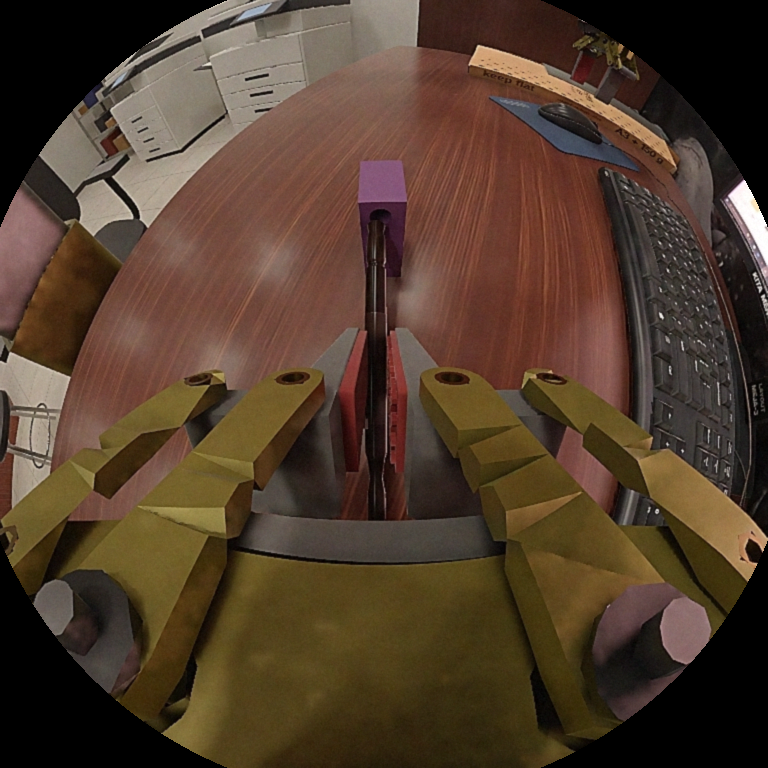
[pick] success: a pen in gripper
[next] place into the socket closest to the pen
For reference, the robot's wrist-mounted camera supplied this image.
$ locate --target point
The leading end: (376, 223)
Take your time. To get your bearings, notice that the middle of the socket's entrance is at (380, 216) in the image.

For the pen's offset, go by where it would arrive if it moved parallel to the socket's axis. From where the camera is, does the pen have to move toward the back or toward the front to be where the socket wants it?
front

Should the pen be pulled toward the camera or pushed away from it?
pulled

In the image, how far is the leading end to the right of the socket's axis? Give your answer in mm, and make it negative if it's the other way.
-2.1

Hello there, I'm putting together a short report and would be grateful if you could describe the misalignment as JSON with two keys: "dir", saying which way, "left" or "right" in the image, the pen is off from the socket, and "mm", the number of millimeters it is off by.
{"dir": "left", "mm": 2.1}

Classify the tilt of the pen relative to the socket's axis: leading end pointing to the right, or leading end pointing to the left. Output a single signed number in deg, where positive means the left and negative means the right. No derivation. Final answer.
-1

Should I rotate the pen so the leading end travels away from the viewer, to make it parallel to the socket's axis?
yes

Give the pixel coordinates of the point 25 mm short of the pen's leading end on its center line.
(375, 272)

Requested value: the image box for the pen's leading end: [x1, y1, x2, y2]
[367, 219, 385, 228]

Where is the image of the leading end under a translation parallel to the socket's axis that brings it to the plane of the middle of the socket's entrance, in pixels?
(376, 221)
